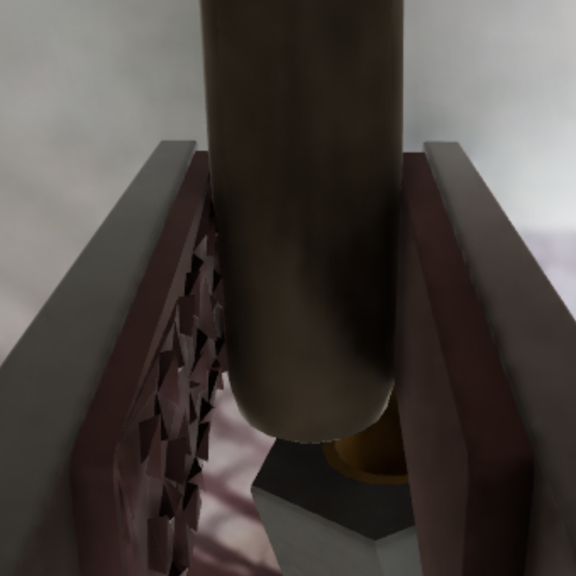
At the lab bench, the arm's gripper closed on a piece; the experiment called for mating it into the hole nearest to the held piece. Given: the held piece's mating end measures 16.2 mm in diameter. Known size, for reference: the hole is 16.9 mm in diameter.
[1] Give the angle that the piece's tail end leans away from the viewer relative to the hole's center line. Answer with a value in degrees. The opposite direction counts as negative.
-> -5

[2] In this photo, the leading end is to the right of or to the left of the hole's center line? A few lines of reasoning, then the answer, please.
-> Leading end at (313, 406), hole at (415, 422)
Gap along the axis ≈ 5.8 mm
Pushed straight in, it lands at (329, 454)
Its miss has a component of 92.2 px to the left
Scale that way ≈ 9.95 px/mm
Offset = 92.2 / 9.95 = 9.3 mm
Answer: left

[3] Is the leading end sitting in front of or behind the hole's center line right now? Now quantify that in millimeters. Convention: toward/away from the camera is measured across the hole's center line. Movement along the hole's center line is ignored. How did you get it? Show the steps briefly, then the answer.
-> Leading end at (313, 406), hole at (415, 422)
Gap along the axis ≈ 5.8 mm
Pushed straight in, it lands at (329, 454)
Its miss has a component of 4.3 px toward the viewer
Scale that way ≈ 5.42 px/mm
Offset = 4.3 / 5.42 = 0.8 mm
Answer: 0.8 mm in front
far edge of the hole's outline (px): (400, 383)
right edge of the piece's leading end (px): (387, 399)
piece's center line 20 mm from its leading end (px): (308, 216)
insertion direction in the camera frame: [0.25, 0.85, 0.46]
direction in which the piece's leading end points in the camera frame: [0.00, 0.86, 0.50]
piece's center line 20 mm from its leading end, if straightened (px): (250, 220)
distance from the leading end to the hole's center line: 9.3 mm
